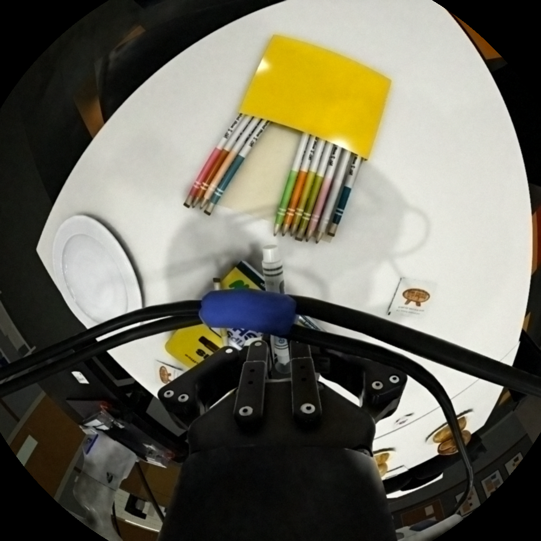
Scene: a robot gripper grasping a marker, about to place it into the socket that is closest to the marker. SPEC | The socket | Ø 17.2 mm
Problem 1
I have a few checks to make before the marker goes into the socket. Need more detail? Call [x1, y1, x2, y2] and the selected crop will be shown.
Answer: [240, 310, 340, 410]
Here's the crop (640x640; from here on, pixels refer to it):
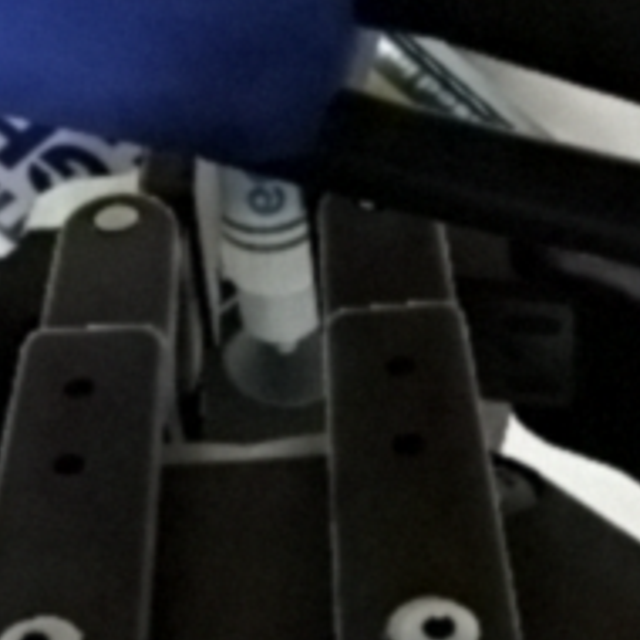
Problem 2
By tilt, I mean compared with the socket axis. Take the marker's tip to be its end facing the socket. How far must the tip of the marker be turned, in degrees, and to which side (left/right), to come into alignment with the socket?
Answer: 7.9 degrees, left
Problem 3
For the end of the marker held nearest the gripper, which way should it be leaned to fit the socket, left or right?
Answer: right
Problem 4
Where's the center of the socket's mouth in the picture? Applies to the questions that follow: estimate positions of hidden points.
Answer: (286, 358)
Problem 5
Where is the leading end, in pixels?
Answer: (286, 349)
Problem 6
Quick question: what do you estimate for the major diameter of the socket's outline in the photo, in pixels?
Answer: 118 px
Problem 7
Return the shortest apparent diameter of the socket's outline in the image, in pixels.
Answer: 84 px
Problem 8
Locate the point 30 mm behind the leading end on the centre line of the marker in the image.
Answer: (267, 198)
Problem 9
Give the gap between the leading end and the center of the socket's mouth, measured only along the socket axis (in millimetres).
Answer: 1.3 mm
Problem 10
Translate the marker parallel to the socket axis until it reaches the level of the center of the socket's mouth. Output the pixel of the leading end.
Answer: (285, 355)
